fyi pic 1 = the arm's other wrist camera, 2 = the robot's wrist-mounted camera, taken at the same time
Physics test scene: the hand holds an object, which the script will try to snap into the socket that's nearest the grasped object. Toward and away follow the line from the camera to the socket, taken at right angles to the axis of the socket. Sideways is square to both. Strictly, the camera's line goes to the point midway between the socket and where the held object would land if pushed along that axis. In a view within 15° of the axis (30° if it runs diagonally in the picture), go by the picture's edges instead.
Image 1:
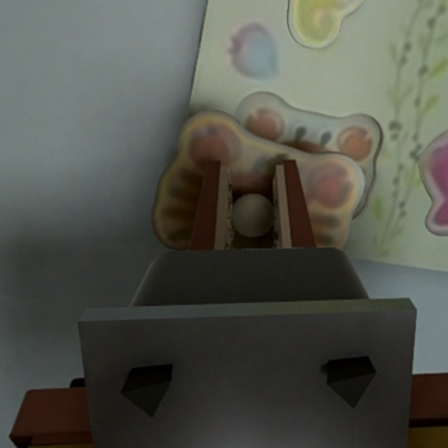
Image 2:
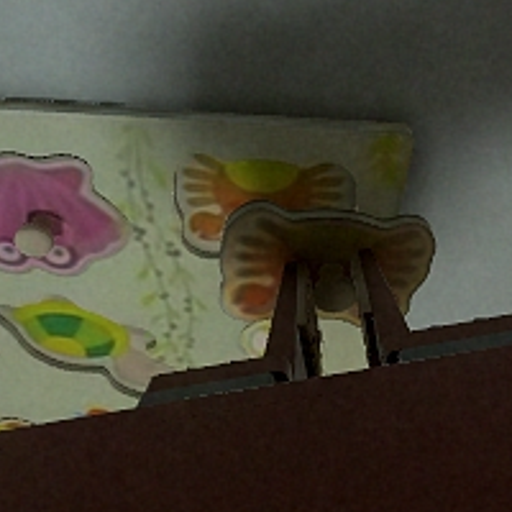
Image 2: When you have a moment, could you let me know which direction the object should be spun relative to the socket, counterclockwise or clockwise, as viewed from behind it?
Counterclockwise

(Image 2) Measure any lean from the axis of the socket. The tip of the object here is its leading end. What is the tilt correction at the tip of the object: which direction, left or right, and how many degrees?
Right, 5.5°

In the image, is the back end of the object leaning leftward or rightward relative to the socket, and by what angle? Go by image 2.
Rightward, 5.5°

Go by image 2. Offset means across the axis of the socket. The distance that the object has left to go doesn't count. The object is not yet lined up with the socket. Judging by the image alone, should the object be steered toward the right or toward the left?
Toward the left

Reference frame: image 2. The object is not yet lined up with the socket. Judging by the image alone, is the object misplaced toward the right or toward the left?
Toward the right

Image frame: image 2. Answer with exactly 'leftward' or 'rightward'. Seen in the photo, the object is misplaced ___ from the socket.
rightward

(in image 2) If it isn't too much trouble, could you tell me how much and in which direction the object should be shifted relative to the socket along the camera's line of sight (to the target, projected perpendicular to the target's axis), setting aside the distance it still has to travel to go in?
8 mm away from the camera
